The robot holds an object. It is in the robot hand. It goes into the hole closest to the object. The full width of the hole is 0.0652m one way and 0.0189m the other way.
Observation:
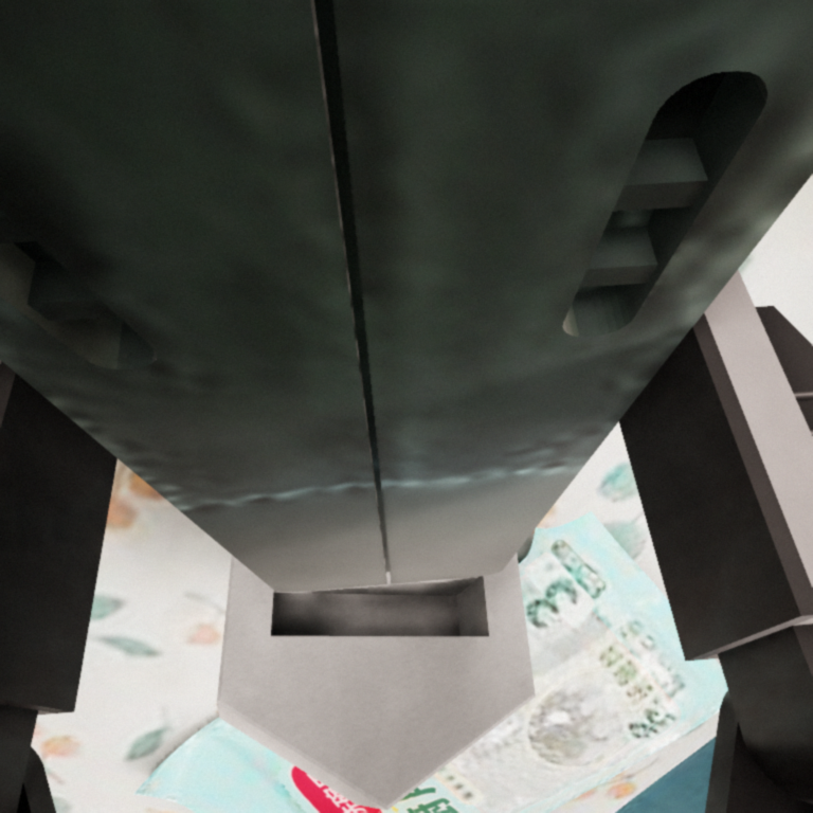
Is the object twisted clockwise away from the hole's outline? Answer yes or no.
No

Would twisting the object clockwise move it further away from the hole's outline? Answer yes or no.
No

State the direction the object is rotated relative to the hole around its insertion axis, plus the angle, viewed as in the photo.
counterclockwise, 3°

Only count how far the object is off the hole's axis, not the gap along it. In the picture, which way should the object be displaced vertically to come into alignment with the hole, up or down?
Down

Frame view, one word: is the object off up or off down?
up

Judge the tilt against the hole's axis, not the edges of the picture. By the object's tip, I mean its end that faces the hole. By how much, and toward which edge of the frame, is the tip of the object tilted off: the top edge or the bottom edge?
6° toward the top edge

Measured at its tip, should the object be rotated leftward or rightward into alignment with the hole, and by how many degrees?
Leftward, 13°

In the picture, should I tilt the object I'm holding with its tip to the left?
Yes

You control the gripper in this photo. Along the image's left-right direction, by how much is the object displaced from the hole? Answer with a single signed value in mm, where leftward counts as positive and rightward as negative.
+2.7 mm

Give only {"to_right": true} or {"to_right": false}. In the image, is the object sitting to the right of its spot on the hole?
{"to_right": false}

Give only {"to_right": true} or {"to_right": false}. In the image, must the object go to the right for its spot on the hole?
{"to_right": true}
